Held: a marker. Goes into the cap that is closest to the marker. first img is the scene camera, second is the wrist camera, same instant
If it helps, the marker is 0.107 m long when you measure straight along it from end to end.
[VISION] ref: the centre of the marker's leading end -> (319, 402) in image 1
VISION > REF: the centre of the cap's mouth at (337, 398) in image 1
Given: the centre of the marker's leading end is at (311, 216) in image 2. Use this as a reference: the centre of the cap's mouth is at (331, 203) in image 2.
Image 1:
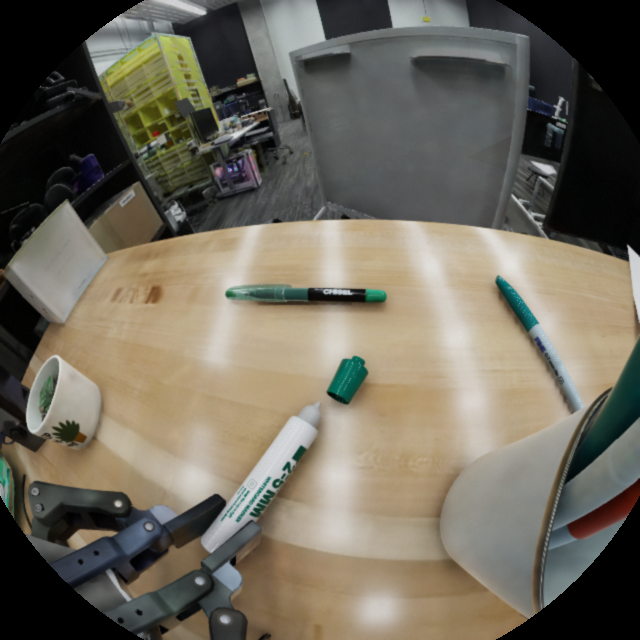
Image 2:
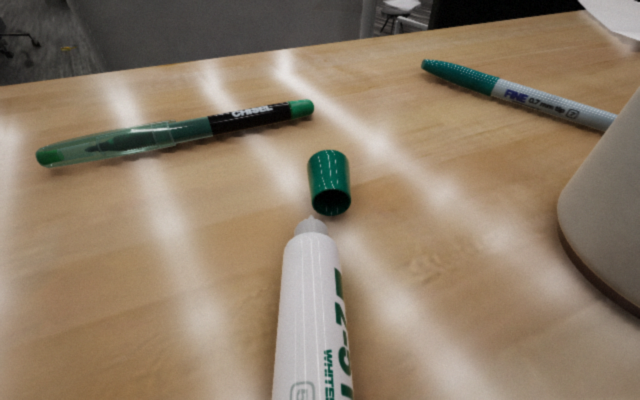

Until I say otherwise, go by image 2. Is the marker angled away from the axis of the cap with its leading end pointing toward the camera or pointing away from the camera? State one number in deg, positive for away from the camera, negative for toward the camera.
4
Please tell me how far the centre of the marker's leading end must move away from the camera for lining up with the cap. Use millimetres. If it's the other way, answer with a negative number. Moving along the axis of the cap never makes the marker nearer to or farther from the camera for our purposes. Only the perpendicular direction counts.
1
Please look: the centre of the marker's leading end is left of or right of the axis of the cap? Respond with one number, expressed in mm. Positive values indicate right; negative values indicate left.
-8
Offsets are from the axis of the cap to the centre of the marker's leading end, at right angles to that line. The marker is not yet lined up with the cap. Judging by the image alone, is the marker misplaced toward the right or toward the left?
Toward the left
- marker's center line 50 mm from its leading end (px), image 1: (269, 474)
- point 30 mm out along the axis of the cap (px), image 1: (310, 443)
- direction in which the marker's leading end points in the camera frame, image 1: [0.53, -0.70, 0.49]
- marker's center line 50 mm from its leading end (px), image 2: (312, 365)
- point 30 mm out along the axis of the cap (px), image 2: (338, 272)
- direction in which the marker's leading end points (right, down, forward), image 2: [-0.03, -0.65, 0.76]
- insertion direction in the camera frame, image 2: [-0.04, -0.70, 0.71]
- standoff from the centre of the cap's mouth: 7 mm
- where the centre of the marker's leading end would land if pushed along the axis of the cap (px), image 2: (310, 203)
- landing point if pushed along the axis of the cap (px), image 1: (325, 392)
